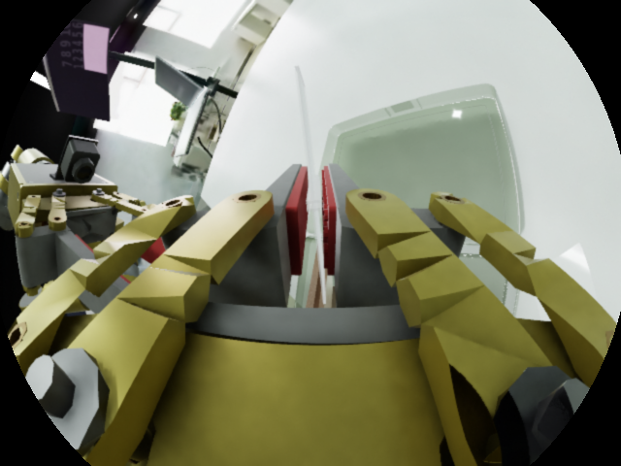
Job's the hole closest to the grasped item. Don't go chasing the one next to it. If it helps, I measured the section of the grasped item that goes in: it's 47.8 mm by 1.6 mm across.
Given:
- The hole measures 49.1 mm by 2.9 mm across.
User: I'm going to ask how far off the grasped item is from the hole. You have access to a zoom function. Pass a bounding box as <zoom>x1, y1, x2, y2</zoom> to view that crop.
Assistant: <zoom>120, 20, 470, 370</zoom>
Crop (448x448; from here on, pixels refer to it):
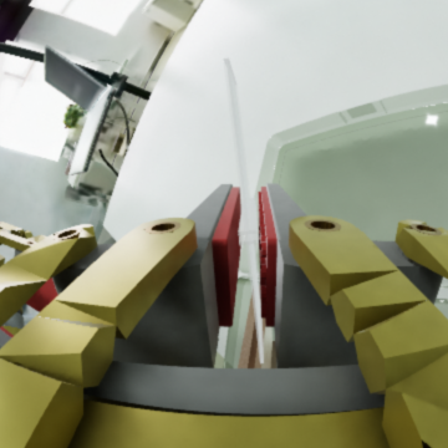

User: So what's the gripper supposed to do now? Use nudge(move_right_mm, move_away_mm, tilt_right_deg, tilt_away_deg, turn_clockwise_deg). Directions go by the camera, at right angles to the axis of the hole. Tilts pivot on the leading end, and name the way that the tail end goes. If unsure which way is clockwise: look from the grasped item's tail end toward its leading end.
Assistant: nudge(-2.8, -1.7, 1, 1, 5)
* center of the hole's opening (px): [255, 334]
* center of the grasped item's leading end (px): [261, 329]
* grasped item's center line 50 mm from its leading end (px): [250, 229]
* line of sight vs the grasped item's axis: 51°
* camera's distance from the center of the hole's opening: 13.6 cm
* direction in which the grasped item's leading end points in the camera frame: [0.11, 0.88, 0.46]
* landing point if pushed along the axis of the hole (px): [261, 331]
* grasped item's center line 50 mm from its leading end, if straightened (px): [252, 229]
